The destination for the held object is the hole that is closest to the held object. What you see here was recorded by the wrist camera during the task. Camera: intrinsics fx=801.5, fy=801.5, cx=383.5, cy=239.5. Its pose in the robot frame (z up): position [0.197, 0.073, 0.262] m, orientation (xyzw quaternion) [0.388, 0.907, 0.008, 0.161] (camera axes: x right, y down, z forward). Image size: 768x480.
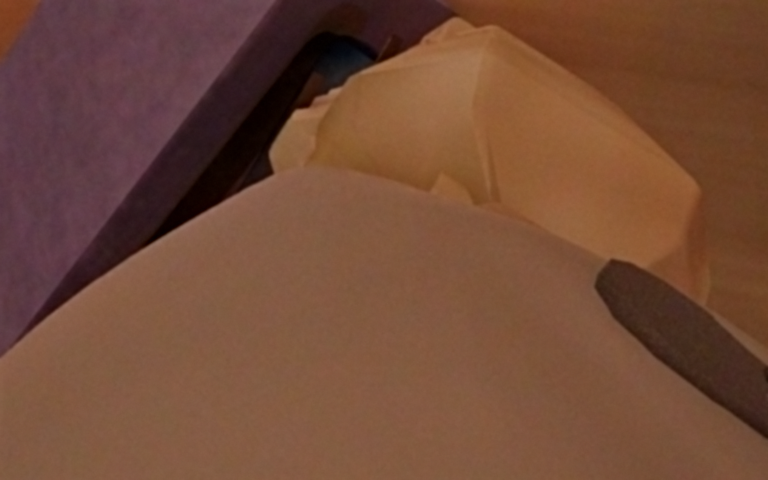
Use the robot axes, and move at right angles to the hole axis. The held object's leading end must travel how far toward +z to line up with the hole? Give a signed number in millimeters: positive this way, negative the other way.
-6
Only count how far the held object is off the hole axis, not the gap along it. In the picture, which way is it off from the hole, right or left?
right
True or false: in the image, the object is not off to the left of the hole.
True
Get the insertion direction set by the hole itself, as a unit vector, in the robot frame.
[0.00, -1.00, 0.00]
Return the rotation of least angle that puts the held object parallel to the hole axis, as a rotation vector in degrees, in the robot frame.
[-2, 0, -9]
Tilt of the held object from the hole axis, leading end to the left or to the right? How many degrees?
7° left
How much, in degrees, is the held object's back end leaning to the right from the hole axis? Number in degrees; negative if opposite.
7
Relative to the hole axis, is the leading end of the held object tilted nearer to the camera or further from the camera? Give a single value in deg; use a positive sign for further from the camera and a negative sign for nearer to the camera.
5
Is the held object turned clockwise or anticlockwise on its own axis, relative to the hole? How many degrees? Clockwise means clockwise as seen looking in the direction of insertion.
1° clockwise
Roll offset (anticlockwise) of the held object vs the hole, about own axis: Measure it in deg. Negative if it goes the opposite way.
-1
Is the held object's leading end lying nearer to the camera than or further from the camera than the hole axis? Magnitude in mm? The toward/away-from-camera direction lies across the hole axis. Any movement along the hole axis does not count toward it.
8 mm nearer
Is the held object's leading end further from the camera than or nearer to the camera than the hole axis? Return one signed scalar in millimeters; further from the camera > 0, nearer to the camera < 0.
-8
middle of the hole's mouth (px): (226, 169)
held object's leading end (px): (254, 177)
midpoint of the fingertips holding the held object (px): (357, 248)
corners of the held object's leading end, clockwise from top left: (328, 29), (352, 38), (193, 299), (160, 311)
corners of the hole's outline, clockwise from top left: (317, 28), (352, 38), (155, 280), (102, 298)
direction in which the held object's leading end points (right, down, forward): [-0.79, -0.59, 0.18]
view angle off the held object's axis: 70°
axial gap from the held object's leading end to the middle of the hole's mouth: 8 mm
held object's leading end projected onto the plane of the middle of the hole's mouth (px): (230, 152)
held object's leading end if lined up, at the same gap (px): (250, 193)
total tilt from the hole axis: 9°
